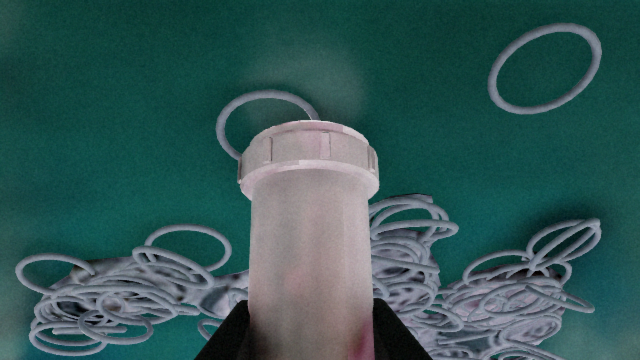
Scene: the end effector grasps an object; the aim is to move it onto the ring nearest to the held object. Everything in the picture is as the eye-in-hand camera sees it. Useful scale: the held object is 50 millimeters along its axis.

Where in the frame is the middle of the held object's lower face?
(309, 147)
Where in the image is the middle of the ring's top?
(268, 133)
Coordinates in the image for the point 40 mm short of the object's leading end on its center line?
(310, 333)
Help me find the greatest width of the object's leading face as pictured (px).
120 px
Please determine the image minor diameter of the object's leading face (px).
53 px
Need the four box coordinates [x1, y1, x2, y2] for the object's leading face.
[249, 118, 369, 171]
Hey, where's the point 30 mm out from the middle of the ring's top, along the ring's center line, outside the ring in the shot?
(271, 241)
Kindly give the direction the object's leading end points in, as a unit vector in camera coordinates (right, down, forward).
[-0.01, -0.92, 0.38]
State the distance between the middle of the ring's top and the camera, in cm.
12.3 cm
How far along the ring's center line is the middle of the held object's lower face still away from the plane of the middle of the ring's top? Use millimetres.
5.9 mm
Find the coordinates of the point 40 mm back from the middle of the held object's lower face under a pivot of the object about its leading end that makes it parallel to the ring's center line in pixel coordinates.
(324, 312)
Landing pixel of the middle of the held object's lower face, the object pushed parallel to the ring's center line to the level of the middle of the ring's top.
(307, 129)
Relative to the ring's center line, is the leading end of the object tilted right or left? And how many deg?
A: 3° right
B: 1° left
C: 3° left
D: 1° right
A
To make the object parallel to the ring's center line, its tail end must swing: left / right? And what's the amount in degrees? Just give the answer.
right, 3°
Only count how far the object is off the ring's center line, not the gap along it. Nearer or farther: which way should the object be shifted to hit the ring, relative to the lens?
Farther
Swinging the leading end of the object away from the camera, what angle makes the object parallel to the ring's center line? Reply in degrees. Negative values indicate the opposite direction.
19
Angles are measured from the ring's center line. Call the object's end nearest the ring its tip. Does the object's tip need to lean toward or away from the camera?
It needs to lean away from the camera.
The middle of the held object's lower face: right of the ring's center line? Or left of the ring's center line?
right
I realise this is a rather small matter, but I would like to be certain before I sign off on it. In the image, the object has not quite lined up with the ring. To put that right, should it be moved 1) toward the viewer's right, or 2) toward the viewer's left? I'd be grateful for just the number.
2
